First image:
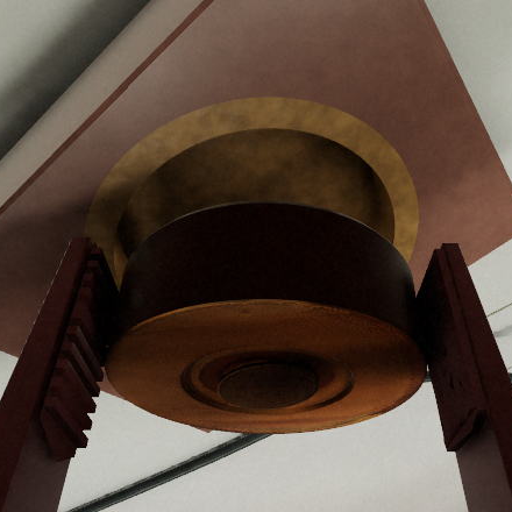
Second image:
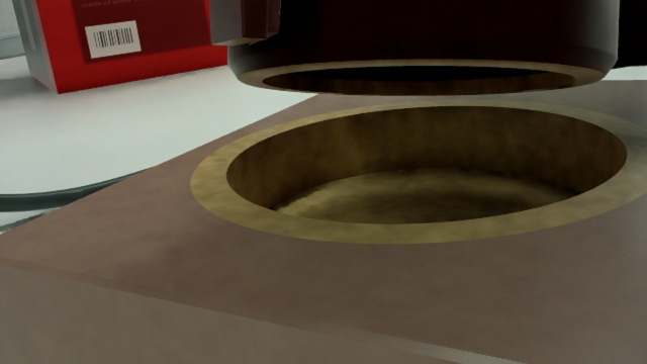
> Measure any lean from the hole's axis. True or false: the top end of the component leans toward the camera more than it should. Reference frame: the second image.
False

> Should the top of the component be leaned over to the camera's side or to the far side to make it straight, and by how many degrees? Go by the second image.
To the camera's side, 16 degrees.

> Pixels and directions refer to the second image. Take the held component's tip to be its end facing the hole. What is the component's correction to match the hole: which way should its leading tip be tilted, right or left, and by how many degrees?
Right, 4 degrees
